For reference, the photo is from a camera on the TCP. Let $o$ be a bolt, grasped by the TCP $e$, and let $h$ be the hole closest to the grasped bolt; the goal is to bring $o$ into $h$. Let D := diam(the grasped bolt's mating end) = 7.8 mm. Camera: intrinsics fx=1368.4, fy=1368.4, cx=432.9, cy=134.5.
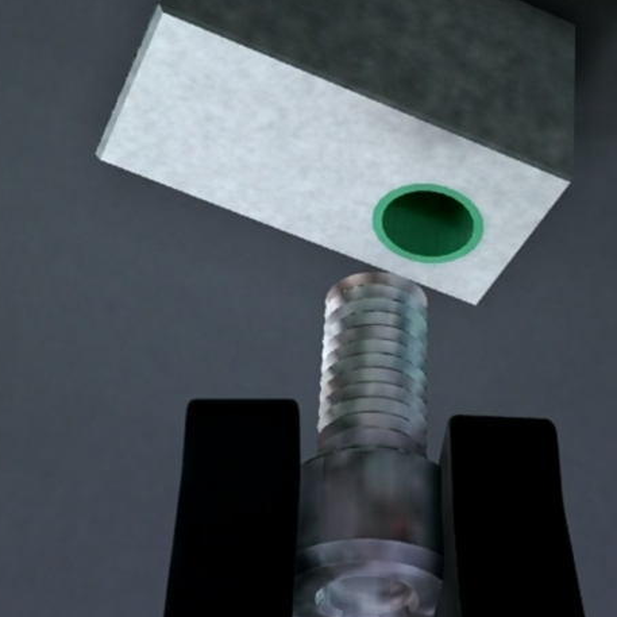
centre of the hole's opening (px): [427, 224]
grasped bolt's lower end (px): [376, 303]
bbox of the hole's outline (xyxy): [381, 190, 474, 256]
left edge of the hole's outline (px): [381, 218]
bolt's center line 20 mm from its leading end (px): [369, 541]
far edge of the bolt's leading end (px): [372, 333]
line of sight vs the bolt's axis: 52.7°
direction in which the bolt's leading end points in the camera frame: [0.00, -0.71, 0.70]
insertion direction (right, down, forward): [0.09, -0.66, 0.75]

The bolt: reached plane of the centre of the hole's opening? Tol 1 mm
no
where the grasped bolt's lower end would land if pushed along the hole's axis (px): [400, 149]
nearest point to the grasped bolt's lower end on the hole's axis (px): [408, 379]

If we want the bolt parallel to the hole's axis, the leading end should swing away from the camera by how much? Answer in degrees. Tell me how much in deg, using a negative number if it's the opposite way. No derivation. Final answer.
+3.9

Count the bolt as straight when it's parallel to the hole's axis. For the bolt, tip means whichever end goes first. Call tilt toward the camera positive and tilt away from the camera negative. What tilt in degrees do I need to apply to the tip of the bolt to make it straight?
-3.9°

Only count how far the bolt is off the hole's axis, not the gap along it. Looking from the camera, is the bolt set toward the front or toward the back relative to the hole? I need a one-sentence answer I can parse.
It is set toward the front.

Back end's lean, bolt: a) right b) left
a

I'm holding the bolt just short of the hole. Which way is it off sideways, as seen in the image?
Left.

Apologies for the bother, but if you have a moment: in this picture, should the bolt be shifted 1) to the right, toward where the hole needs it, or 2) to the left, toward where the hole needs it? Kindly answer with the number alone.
1
